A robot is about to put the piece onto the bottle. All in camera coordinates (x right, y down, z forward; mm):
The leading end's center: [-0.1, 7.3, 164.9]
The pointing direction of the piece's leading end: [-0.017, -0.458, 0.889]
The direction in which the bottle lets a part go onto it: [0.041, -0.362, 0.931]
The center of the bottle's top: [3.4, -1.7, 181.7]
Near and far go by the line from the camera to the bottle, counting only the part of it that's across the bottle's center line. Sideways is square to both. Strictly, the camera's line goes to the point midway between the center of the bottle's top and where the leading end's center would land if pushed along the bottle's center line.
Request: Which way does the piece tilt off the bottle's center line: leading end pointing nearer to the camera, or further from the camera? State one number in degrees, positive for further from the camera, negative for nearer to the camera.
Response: -6
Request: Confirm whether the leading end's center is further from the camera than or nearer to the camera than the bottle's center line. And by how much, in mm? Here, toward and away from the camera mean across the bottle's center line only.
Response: Further, 3 mm
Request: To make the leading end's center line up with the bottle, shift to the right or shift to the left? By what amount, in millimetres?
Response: Right, 3 mm
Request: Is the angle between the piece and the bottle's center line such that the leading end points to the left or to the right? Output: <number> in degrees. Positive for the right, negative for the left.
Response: -4
